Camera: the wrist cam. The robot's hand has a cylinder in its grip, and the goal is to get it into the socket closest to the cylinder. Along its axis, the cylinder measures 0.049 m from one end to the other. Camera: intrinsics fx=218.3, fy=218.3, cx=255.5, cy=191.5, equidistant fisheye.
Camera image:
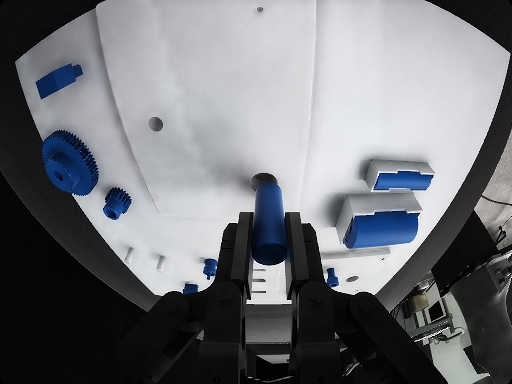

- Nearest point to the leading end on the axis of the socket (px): (263, 187)
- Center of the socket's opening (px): (263, 183)
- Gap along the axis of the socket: 3.1 mm
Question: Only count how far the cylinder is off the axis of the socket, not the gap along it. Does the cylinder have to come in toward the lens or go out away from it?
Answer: in
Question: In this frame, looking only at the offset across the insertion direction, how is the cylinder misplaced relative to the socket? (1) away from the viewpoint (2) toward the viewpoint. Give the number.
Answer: 1
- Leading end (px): (268, 192)
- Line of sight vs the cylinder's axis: 34 deg
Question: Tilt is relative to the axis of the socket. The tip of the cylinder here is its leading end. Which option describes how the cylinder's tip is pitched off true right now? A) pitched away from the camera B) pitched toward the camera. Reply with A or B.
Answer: A
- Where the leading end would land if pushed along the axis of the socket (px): (268, 189)
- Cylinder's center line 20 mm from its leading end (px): (269, 213)
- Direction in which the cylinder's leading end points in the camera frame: [0.04, -0.56, 0.83]
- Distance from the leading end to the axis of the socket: 5.6 mm
